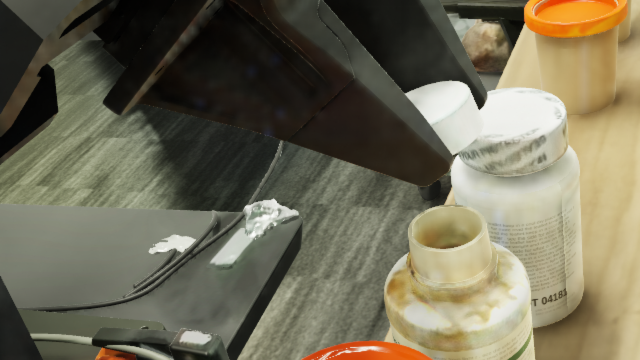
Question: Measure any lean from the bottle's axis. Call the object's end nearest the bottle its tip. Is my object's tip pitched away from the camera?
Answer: No.
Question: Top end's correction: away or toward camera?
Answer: toward
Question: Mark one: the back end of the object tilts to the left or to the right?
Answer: left
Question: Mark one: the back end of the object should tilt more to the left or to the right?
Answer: right
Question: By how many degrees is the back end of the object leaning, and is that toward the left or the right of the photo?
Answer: 12.8°, toward the left.
